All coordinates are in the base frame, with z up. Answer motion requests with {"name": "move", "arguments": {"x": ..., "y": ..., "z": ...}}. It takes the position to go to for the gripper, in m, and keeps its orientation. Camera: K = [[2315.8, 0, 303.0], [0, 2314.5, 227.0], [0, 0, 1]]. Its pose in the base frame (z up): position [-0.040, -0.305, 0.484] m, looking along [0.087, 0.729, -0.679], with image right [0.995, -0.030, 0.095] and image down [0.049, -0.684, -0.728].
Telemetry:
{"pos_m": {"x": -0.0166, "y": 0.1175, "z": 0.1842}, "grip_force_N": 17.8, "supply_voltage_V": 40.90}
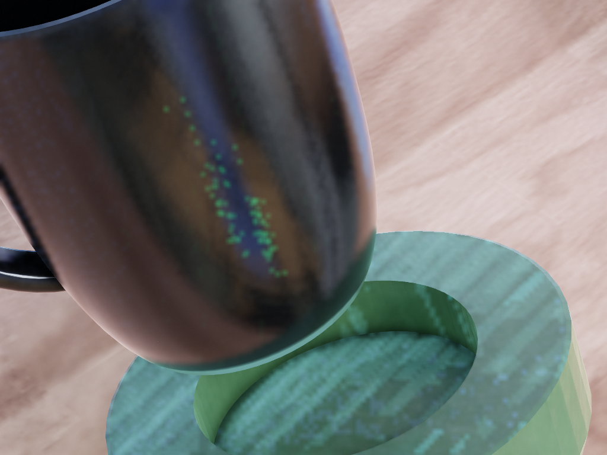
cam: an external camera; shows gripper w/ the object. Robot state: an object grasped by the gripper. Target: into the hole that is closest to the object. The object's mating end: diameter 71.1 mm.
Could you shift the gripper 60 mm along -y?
{"name": "move", "arguments": {"x": -0.0166, "y": 0.0575, "z": 0.1842}}
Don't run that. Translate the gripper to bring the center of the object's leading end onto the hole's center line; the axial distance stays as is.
{"name": "move", "arguments": {"x": -0.0073, "y": 0.1363, "z": 0.1838}}
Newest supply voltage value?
40.90 V
